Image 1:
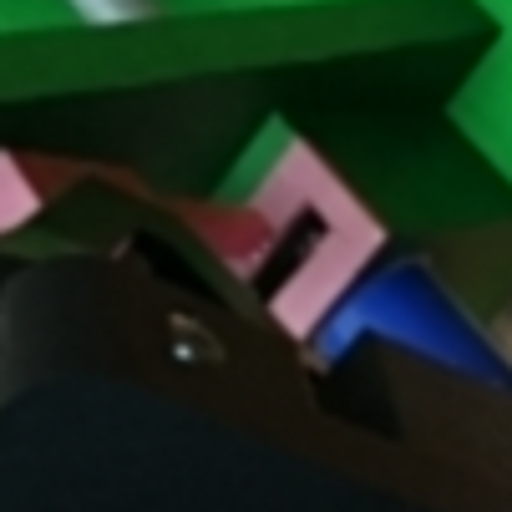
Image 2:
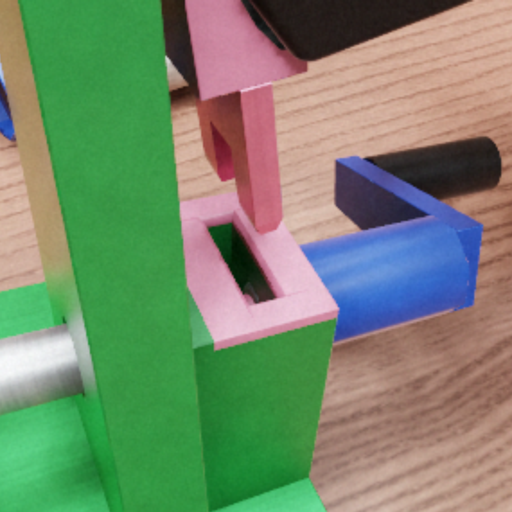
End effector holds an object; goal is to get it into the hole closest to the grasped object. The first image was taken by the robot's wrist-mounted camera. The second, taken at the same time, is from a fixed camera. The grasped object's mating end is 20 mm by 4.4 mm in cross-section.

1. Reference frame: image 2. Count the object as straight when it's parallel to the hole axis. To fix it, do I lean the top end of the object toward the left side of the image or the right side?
Right side
